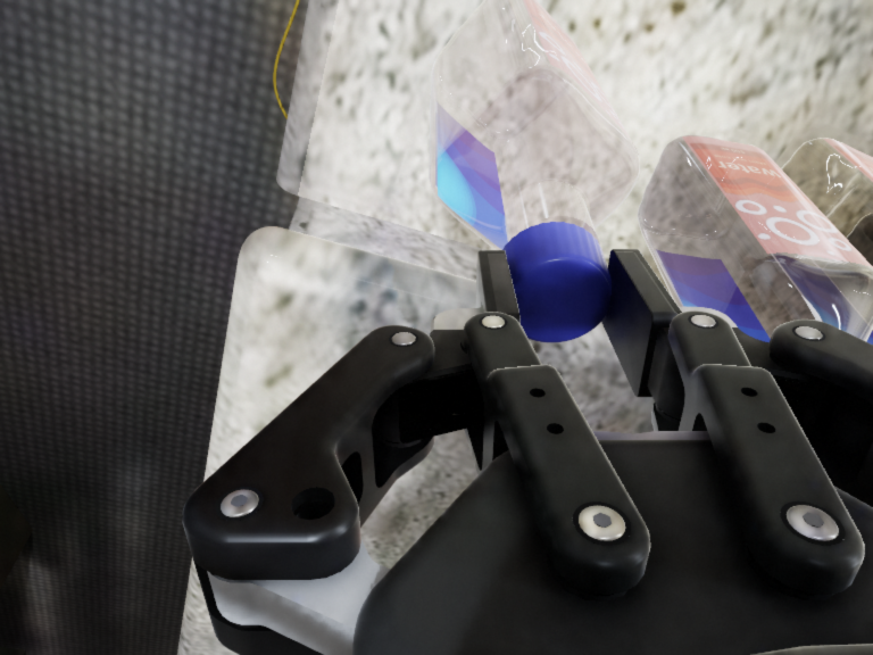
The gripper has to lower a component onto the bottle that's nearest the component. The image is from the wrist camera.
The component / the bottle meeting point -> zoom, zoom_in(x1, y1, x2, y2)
zoom_in(450, 180, 650, 380)
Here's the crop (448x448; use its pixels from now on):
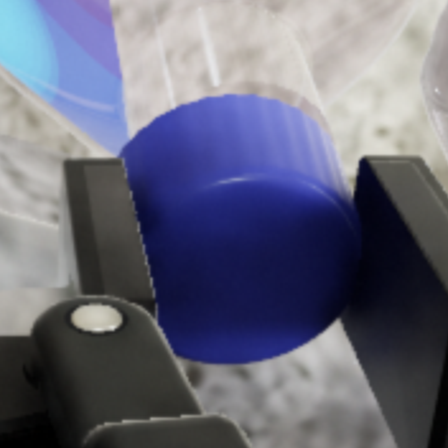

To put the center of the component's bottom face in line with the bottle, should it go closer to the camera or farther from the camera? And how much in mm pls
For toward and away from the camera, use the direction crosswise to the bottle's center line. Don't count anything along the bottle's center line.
2 mm closer

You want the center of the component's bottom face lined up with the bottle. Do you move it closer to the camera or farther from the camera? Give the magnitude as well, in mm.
2 mm closer

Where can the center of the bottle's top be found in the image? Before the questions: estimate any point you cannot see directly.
(234, 168)

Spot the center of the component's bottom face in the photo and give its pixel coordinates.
(222, 198)

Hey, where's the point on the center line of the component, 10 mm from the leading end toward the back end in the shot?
(233, 244)

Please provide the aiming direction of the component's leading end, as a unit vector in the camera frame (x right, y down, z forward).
[0.00, -0.64, 0.77]

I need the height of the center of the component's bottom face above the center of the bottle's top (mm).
3

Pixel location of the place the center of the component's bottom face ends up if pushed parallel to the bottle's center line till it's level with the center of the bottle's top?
(219, 186)

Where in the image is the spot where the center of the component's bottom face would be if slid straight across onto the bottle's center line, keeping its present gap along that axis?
(238, 180)
